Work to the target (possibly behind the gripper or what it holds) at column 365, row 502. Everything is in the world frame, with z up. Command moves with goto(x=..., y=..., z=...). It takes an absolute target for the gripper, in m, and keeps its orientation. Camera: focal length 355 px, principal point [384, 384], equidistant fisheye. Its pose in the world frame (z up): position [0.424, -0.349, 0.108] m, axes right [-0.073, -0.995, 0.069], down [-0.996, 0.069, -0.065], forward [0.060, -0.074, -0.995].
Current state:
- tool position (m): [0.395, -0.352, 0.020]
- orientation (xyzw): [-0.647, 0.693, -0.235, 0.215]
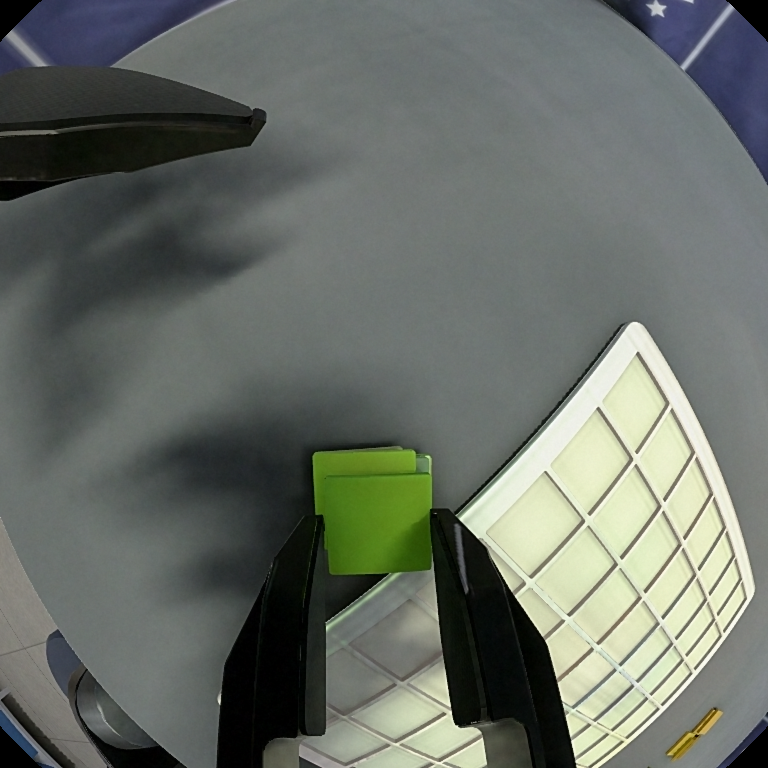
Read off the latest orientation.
[-0.647, 0.693, -0.235, 0.215]
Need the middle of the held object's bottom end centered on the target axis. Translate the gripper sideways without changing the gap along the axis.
goto(x=0.401, y=-0.349, z=0.020)
